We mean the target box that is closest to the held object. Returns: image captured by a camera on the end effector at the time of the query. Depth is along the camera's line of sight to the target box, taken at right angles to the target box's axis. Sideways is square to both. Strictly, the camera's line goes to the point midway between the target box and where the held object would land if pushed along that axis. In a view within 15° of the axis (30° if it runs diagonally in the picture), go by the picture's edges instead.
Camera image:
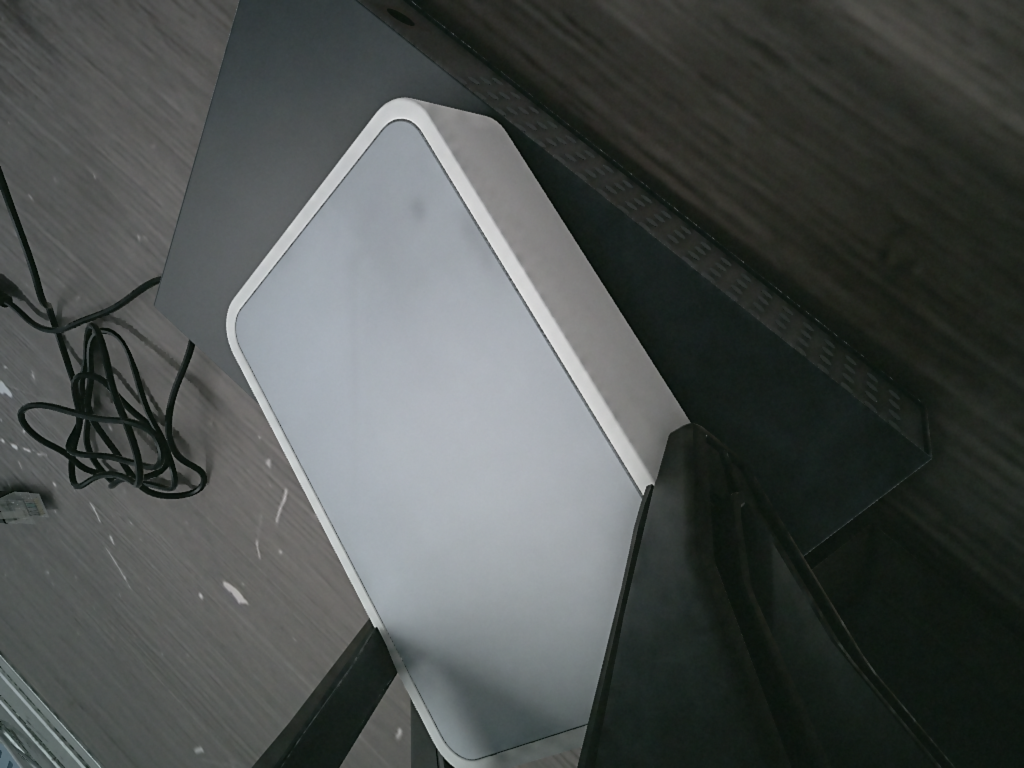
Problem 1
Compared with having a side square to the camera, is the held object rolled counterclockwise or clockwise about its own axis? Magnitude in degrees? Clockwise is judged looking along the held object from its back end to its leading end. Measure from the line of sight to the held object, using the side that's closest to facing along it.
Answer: 11° counterclockwise
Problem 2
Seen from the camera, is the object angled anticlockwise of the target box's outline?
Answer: No
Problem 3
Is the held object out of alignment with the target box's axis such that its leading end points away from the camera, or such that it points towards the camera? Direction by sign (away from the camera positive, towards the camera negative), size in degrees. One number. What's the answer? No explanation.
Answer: 0
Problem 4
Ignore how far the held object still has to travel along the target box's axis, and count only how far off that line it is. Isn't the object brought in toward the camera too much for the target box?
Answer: Yes
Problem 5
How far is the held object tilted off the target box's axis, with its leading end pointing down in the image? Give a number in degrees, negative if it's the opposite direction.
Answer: 12
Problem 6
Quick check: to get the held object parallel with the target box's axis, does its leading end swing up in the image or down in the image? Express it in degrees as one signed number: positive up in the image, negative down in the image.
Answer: 12
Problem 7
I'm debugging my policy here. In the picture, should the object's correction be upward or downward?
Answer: Upward
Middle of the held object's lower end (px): [505, 432]
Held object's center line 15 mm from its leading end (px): [457, 451]
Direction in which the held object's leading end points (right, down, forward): [0.56, -0.17, 0.81]
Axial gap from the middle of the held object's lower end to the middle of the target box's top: 12.2 mm
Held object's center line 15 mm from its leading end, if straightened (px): [466, 465]
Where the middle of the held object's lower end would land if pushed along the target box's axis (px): [531, 409]
